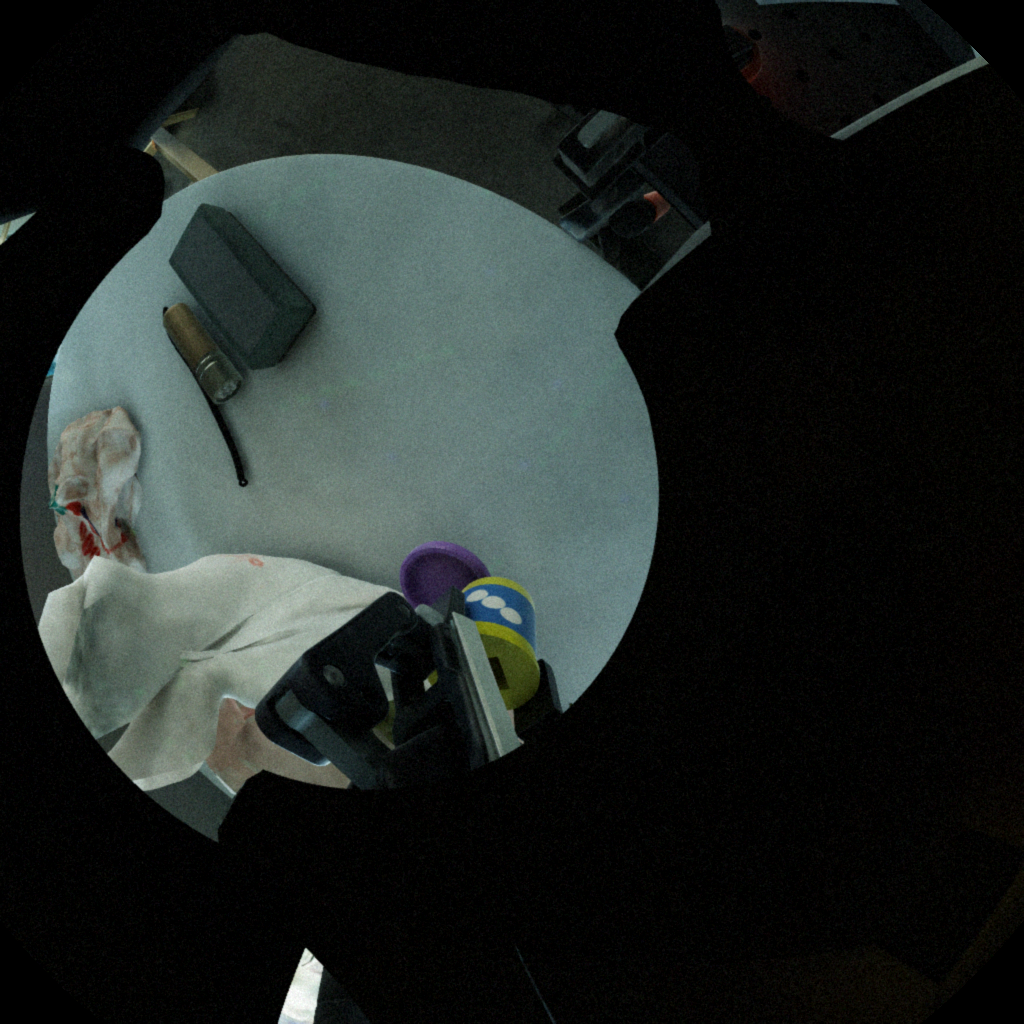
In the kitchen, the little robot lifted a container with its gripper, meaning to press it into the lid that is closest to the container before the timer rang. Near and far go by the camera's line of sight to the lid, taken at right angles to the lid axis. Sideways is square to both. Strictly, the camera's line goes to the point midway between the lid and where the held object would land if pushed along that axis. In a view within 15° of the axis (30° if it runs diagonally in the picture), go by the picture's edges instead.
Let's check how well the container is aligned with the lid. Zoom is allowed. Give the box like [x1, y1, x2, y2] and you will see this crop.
[300, 390, 650, 740]
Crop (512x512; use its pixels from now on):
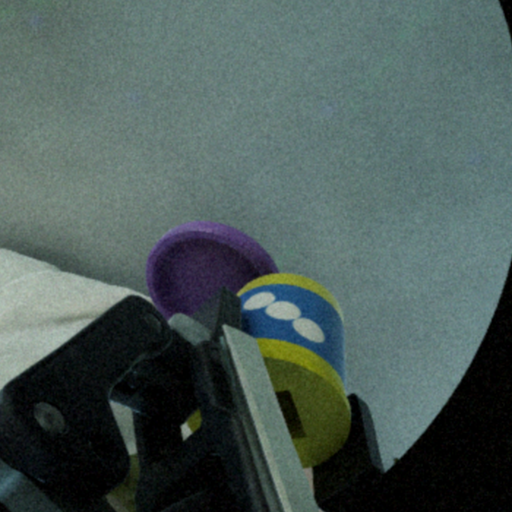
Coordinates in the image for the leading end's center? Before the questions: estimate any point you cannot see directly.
(287, 317)
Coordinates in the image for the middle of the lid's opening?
(210, 292)
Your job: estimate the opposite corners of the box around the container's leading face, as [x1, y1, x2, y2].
[231, 271, 343, 359]
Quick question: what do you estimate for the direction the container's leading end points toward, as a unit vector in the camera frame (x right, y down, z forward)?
[0.09, -0.41, 0.91]
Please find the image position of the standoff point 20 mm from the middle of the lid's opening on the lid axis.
(188, 323)
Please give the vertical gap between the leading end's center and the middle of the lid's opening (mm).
4.9 mm
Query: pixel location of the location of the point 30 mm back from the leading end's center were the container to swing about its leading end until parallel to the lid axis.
(261, 372)
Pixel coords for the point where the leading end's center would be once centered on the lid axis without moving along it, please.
(205, 299)
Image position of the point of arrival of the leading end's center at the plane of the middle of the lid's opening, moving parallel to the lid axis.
(291, 309)
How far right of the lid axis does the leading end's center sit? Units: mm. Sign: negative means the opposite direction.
27.5
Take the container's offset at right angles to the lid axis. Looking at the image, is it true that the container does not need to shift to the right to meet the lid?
Yes
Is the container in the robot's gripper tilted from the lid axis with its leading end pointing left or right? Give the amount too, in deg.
left, 8°
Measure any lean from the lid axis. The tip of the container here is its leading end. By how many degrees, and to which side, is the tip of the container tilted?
8° to the left
